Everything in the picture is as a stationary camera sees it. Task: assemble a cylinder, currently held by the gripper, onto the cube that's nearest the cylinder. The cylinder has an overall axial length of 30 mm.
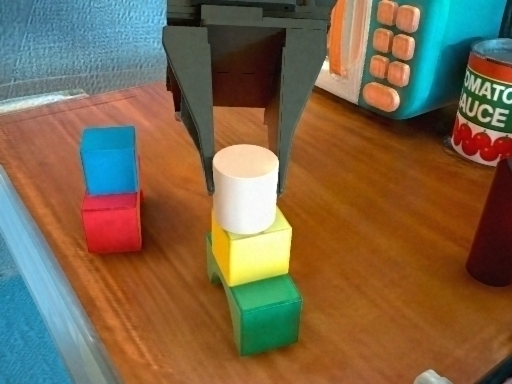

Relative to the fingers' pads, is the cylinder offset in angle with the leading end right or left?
Right

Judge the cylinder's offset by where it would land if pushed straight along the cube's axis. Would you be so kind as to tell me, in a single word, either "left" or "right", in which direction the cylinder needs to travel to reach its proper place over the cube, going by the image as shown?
right

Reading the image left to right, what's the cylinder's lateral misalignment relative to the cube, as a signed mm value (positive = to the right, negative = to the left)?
-3.2 mm

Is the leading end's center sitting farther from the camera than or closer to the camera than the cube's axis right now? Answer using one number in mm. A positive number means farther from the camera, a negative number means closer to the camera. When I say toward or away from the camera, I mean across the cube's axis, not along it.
-0.6

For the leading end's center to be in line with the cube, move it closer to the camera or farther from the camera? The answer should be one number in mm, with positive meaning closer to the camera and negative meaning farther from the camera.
-0.6

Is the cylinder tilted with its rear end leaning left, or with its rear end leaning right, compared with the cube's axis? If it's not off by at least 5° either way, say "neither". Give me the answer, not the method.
neither

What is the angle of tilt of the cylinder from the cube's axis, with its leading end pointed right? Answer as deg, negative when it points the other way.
0

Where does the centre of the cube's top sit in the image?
(251, 216)

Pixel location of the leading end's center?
(244, 215)

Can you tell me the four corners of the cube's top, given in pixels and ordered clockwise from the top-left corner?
(210, 205), (270, 194), (294, 228), (229, 242)

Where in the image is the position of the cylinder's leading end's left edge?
(213, 214)

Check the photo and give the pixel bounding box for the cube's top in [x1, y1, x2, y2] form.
[210, 194, 294, 242]

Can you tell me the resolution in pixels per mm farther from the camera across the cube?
1.3

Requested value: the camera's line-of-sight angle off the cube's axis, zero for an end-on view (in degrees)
54

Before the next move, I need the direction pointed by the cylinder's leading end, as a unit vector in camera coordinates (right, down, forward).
[-0.03, 0.82, 0.57]

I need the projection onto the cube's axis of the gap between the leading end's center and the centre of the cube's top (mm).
1.1

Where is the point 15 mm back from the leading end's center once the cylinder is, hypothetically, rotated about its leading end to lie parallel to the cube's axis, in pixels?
(245, 188)

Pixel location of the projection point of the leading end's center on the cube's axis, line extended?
(251, 214)

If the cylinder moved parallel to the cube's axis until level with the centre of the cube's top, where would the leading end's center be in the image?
(244, 217)
